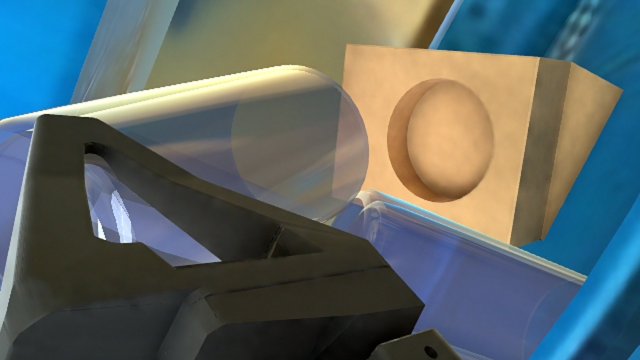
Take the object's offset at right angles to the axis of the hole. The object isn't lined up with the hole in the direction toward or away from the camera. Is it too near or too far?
Too near

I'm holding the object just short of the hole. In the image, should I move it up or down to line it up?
down

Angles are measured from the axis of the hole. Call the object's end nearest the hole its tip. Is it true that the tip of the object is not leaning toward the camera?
Yes

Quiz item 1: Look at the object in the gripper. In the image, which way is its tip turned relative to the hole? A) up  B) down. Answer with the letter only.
A

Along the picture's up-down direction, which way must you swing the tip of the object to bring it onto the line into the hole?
Downward

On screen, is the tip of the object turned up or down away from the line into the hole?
up
